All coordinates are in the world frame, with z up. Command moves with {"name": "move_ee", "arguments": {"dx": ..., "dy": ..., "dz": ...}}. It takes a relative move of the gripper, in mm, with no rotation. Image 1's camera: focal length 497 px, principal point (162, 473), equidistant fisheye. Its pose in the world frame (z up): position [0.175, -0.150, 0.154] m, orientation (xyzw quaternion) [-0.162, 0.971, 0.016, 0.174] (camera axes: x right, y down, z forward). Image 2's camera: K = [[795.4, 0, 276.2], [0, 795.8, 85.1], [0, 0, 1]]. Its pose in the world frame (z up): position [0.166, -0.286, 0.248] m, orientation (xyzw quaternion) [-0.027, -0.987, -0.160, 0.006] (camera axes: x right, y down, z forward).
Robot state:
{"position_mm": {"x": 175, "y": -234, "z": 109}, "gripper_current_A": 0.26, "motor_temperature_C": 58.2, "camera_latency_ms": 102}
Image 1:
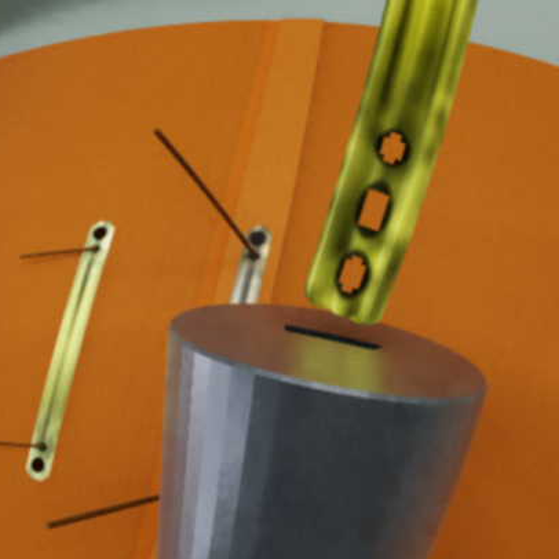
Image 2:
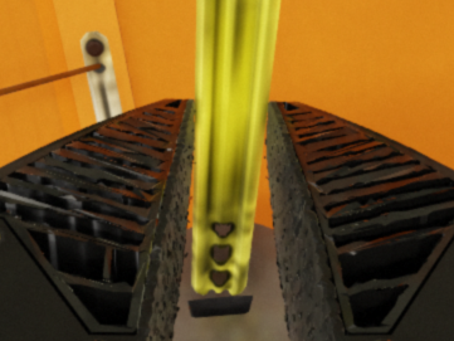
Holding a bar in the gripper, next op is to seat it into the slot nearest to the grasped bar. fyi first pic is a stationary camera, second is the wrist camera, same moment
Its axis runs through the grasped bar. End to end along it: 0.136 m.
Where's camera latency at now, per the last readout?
102 ms
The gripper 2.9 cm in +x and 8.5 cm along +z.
{"name": "move_ee", "arguments": {"dx": 29, "dy": 0, "dz": 85}}
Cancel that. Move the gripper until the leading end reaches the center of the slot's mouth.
{"name": "move_ee", "arguments": {"dx": 0, "dy": 4, "dz": 0}}
